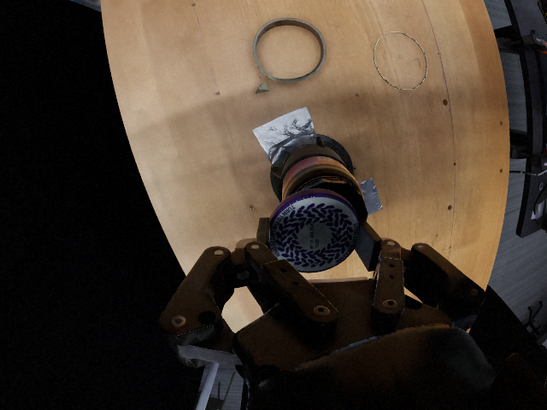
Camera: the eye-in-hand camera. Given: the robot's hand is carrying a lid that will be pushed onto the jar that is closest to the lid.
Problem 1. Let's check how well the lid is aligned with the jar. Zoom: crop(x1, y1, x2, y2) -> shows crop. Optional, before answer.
crop(220, 90, 440, 310)
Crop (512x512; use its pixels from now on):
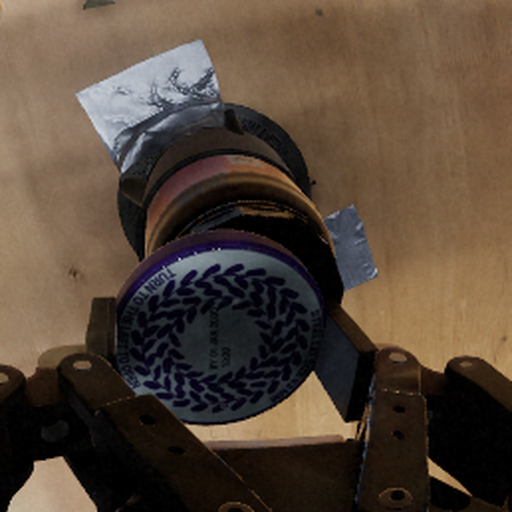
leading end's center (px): (216, 327)
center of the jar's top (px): (253, 305)
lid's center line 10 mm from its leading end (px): (221, 345)
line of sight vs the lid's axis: 34°
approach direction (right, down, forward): [0.06, -0.37, 0.93]
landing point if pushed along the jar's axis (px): (215, 320)
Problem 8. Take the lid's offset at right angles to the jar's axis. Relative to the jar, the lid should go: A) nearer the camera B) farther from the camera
A
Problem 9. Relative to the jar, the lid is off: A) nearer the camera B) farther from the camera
B
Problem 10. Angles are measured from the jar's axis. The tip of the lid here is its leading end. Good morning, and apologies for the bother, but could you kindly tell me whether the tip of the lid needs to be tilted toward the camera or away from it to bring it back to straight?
Away
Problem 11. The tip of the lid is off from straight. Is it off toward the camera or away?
toward
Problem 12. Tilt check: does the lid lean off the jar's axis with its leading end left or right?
left
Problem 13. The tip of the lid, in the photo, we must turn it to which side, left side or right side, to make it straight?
right
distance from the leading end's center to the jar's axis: 13.2 mm
